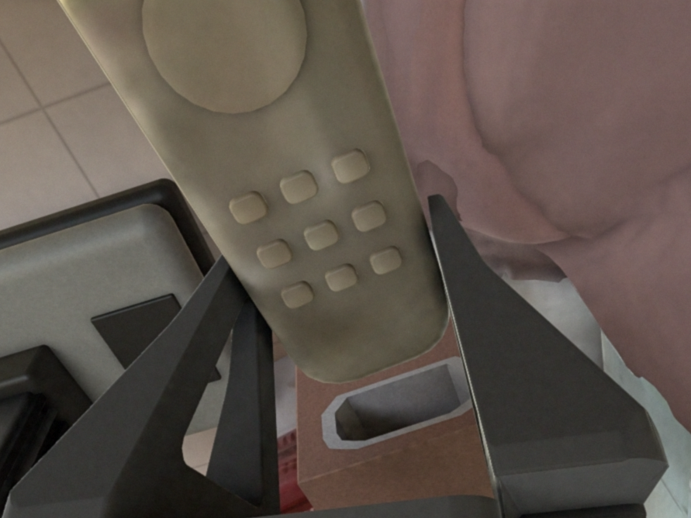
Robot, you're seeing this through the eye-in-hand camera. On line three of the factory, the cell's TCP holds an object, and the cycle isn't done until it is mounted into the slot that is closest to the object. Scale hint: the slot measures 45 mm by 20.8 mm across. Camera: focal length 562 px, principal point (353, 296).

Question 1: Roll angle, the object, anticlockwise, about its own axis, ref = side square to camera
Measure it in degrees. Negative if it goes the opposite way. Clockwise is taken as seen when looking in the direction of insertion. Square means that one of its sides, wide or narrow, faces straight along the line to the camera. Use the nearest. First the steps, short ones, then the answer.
Across its leading end, its midline runs from (335, 373) to (430, 338)
Square to the camera, that would run from (336, 377) to (428, 334)
So it's rolled about 6° clockwise
Answer: -6
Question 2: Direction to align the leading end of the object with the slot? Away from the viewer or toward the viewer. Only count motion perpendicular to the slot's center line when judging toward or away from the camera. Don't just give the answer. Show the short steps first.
Leading end at (382, 355), slot at (401, 402)
Gap along the axis ≈ 30.2 mm
Pushed straight in, it lands at (413, 426)
Its miss has a component of 26.6 px toward the viewer
Scale that way ≈ 2.39 px/mm
Offset = 26.6 / 2.39 = 11.1 mm
Answer: away
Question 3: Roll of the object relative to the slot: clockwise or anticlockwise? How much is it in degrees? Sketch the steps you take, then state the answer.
Across its leading end, its midline runs from (335, 373) to (430, 338)
Matched to the slot, that would run from (335, 372) to (431, 339)
So it's rolled about 2° anticlockwise
Answer: anticlockwise, 2 degrees
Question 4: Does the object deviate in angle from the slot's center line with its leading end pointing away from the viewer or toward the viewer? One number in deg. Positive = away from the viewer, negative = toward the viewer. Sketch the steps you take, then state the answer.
Leading end at (382, 355)
50 mm back along its center line: (313, 207)
If it were straight, that would be at (313, 198)
The difference has a component of 7.3 px toward the viewer
At about 1.8 px/mm, that's 7.3 / 1.8 = 4.1 mm
Its back end leans asin(4.1 / 50) = 5° that way, so its leading end points away from the viewer
Answer: 5
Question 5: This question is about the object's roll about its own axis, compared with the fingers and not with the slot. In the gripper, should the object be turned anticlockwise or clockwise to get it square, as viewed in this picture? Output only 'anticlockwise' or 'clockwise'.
clockwise
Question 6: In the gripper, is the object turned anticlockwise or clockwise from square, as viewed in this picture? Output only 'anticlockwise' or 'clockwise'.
anticlockwise
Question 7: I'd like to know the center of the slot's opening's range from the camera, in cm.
18.3 cm
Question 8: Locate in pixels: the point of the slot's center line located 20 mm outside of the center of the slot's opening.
(381, 358)
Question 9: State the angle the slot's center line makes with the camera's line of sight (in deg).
45 degrees
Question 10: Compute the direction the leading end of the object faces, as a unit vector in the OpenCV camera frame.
[0.33, 0.71, 0.62]
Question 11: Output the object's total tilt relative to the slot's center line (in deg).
5 degrees
